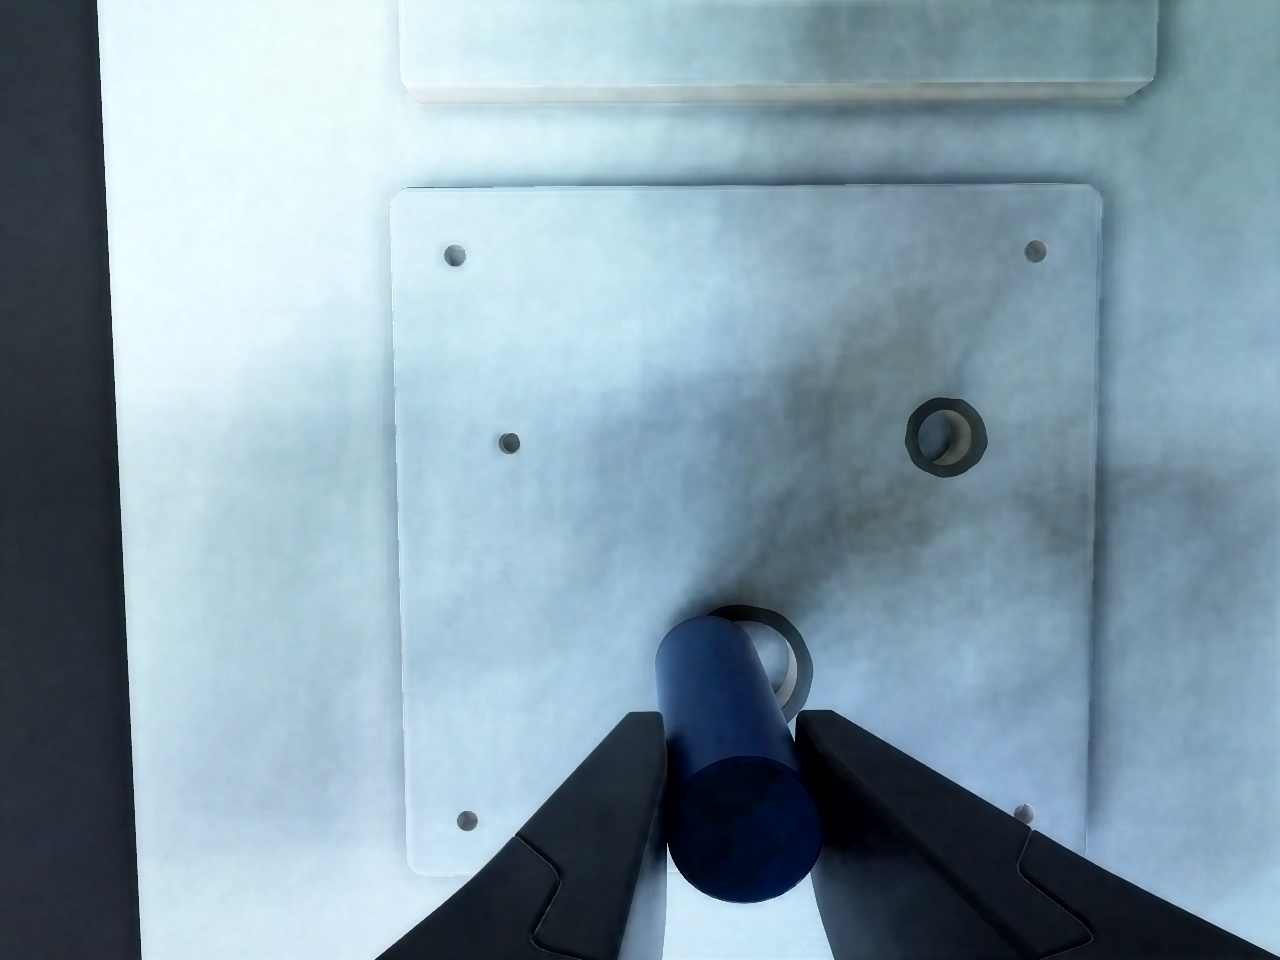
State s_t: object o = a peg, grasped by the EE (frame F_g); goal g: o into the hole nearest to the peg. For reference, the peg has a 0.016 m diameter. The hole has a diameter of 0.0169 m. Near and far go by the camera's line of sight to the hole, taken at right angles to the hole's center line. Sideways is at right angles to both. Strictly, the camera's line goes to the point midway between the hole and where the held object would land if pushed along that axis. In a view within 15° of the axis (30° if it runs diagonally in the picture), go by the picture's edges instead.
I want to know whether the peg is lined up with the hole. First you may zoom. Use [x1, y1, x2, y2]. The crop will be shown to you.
[520, 480, 910, 870]
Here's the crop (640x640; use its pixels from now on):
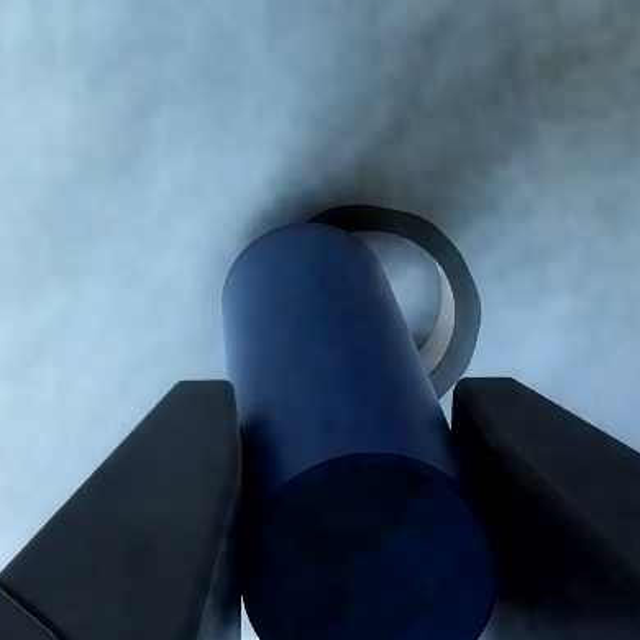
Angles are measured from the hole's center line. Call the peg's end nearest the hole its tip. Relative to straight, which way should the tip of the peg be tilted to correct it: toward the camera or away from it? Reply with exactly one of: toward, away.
away
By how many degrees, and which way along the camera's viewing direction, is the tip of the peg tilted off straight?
4° toward the camera
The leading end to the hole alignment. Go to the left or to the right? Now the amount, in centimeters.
Right, 0.52 cm
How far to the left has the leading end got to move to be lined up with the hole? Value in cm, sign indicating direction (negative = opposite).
-0.52
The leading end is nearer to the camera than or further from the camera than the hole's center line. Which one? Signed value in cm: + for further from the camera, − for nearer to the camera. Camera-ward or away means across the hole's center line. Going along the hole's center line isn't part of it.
-0.47
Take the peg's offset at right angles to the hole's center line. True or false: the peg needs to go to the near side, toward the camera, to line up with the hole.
False
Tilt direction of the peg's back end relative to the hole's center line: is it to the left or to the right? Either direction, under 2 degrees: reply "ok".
ok
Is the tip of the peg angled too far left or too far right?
Too far right
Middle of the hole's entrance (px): (368, 317)
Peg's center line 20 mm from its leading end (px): (326, 388)
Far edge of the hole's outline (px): (399, 398)
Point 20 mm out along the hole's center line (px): (398, 384)
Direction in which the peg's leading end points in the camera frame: [-0.01, -0.14, 0.99]
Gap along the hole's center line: 0.40 cm
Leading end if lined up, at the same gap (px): (374, 329)
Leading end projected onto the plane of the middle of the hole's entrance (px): (302, 291)
